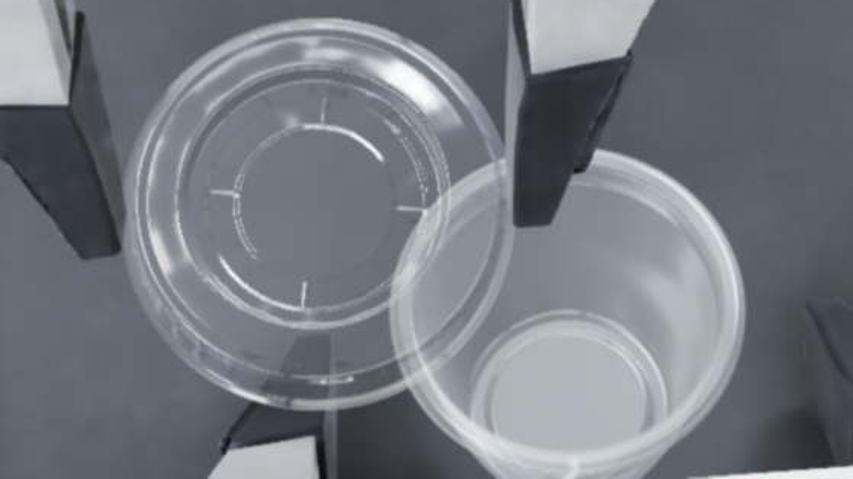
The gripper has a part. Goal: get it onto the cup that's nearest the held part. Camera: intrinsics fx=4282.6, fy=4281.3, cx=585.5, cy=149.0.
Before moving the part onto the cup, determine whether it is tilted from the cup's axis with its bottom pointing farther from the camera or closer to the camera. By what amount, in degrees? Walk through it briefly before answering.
If it were straight, the part would be seen about 24° from end-on
It's seen about 14° from end-on
Its top leans 24 - 14 = 10° closer to the camera, so its bottom points farther from the camera
Answer: 10° farther
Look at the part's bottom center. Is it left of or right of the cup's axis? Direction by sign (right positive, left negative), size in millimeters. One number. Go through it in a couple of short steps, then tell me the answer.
Bottom at (318, 212), cup at (567, 305)
Gap along the axis ≈ 18.9 mm
Pushed straight on, it lands at (326, 274)
Its miss has a component of 237.3 px left
Scale that way ≈ 8.09 px/mm
Offset = 237.3 / 8.09 = 29.3 mm
Answer: -29.3
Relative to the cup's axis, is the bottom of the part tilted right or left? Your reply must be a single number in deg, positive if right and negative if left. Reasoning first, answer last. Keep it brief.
Bottom at (318, 212)
10 mm back along its center line: (314, 193)
If it were straight, that would be at (313, 178)
The difference has a component of 0.3 px right
At about 8.51 px/mm, that's 0.3 / 8.51 = 0.0 mm
Its top leans asin(0.0 / 10) = 0° that way
Answer: 0
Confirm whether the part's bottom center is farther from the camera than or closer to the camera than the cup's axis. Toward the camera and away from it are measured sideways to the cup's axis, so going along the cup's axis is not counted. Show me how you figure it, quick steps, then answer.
Bottom at (318, 212), cup at (567, 305)
Gap along the axis ≈ 18.9 mm
Pushed straight on, it lands at (326, 274)
Its miss has a component of 50.5 px farther from the camera
Scale that way ≈ 7.46 px/mm
Offset = 50.5 / 7.46 = 6.8 mm
Answer: farther
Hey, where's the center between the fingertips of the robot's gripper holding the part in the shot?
(316, 200)
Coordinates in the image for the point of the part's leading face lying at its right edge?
(518, 197)
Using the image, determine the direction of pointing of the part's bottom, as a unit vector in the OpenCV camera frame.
[-0.02, 0.25, 0.97]
